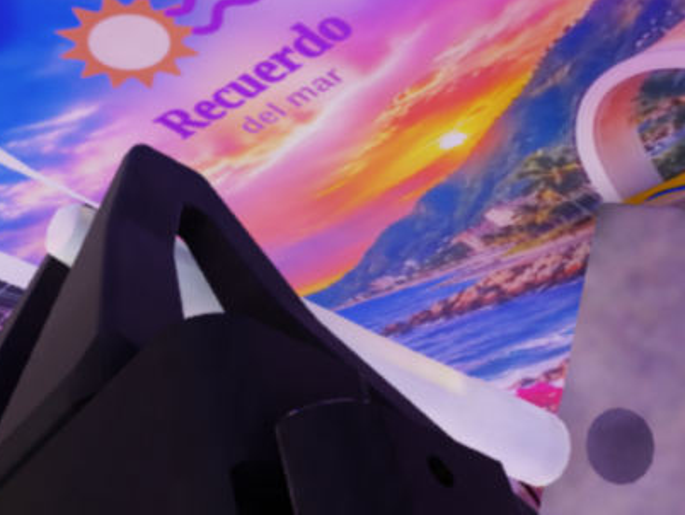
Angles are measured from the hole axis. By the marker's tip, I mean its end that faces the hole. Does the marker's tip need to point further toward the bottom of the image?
No
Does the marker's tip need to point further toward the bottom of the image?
No
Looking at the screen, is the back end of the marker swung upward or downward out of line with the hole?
upward
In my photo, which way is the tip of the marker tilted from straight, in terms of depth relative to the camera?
Toward the camera
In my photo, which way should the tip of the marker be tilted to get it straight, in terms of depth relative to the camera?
Away from the camera
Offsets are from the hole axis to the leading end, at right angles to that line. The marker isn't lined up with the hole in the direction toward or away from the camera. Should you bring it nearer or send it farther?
Nearer
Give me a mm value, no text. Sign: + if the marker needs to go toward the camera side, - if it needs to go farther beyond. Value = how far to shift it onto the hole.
1.6
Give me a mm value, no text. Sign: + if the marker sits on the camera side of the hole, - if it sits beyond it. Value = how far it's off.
-1.6
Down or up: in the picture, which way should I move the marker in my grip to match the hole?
up
